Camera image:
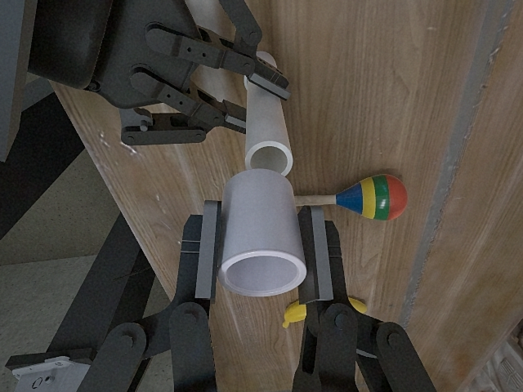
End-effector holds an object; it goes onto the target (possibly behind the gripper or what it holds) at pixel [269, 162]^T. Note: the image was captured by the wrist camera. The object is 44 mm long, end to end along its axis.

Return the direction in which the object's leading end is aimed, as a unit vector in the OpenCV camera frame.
[-0.05, -0.71, 0.70]
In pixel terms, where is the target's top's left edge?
(244, 164)
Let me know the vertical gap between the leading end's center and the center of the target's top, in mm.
28 mm
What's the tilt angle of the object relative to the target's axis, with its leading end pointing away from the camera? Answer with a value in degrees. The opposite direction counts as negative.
-8
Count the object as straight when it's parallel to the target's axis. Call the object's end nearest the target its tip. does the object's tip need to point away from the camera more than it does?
yes
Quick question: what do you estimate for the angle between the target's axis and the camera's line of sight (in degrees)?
32°
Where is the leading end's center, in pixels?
(257, 194)
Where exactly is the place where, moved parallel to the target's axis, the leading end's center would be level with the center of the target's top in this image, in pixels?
(256, 164)
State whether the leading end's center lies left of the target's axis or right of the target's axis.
left
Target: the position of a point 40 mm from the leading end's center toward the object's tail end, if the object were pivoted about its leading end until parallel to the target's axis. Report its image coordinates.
(260, 259)
